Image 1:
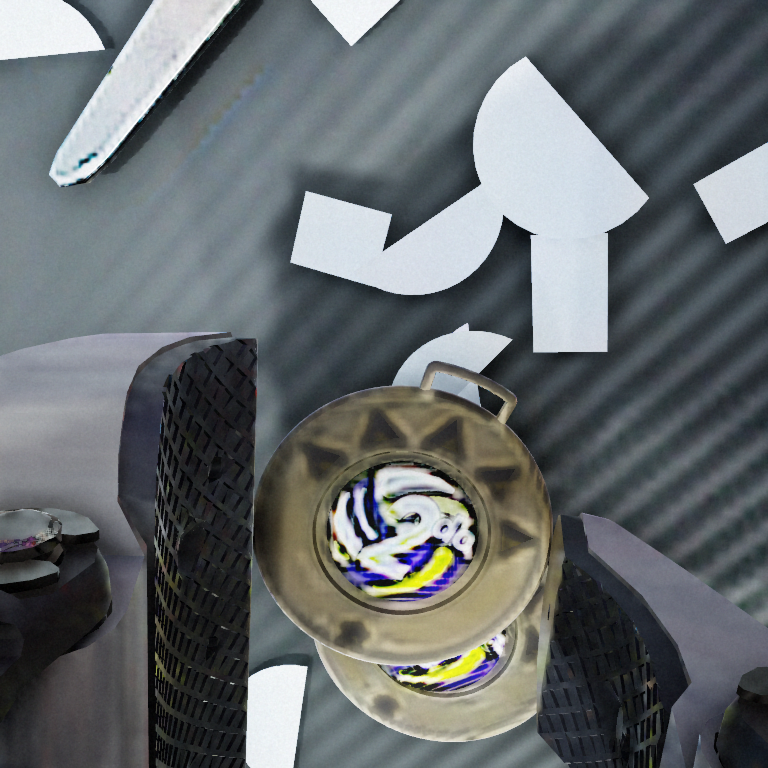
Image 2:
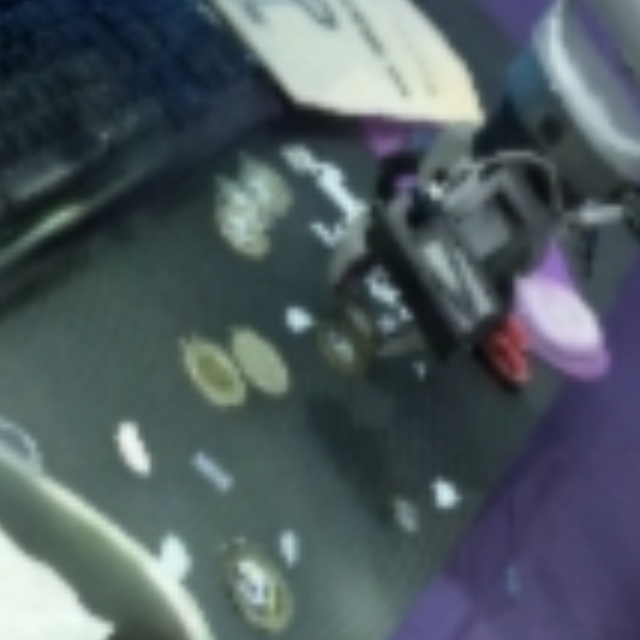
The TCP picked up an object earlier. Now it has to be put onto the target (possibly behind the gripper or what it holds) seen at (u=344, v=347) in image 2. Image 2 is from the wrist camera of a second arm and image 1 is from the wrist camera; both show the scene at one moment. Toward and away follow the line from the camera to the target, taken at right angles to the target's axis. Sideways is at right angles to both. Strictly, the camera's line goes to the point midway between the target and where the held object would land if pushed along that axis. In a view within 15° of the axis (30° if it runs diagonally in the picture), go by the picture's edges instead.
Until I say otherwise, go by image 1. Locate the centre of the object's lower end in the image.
x=407, y=516
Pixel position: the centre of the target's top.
x=444, y=619
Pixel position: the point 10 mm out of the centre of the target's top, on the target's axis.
x=437, y=659
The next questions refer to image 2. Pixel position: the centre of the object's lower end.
x=358, y=321
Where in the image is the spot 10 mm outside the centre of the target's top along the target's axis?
x=355, y=334
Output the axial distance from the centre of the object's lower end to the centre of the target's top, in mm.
7.6
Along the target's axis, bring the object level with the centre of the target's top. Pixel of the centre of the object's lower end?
x=350, y=331
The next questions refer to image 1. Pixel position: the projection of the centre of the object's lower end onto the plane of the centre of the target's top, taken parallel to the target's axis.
x=414, y=494
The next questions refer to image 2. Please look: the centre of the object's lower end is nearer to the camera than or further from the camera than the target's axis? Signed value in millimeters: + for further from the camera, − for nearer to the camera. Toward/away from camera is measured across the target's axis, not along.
18.7
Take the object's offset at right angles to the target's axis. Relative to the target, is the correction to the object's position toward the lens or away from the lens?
Toward the lens
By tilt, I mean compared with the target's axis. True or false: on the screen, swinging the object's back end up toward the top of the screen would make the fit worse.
False
